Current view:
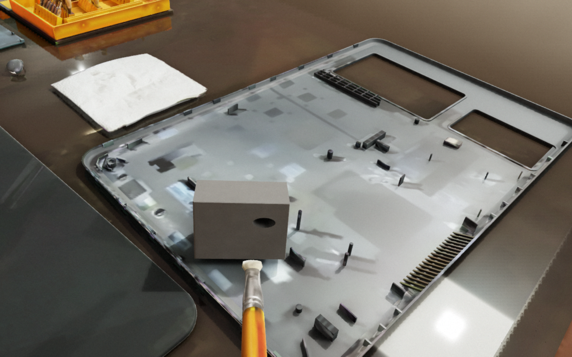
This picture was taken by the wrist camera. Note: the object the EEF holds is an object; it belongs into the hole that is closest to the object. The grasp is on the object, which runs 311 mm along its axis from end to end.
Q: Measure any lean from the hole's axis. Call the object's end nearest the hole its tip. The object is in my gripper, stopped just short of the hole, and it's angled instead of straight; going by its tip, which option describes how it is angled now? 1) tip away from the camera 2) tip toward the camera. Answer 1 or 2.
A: 1
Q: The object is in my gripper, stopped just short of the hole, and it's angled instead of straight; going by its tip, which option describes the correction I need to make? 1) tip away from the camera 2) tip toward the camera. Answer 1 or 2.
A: 2
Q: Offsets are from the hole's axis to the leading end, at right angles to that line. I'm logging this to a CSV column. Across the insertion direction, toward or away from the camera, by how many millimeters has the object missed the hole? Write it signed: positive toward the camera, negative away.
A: 5
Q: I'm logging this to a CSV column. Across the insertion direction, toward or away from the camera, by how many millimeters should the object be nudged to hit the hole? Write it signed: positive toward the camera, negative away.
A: -5
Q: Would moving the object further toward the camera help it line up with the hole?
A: No
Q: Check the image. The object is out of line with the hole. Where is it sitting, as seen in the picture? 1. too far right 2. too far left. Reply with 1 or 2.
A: 2
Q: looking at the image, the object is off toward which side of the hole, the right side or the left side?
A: the left side
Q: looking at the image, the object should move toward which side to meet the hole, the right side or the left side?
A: the right side
